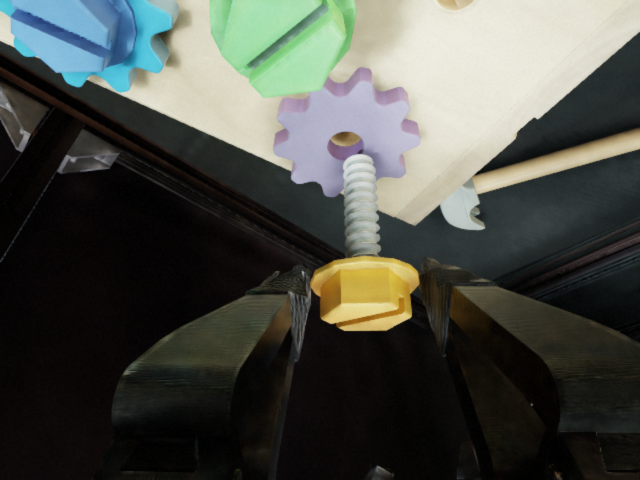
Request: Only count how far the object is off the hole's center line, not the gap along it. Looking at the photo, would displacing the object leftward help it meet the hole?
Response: Yes
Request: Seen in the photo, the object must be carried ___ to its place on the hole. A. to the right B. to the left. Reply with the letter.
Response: B
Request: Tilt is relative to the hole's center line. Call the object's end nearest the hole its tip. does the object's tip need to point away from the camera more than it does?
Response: yes
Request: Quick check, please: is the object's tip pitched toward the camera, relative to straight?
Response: Yes
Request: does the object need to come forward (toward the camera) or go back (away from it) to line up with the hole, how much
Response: forward, 3.6 mm
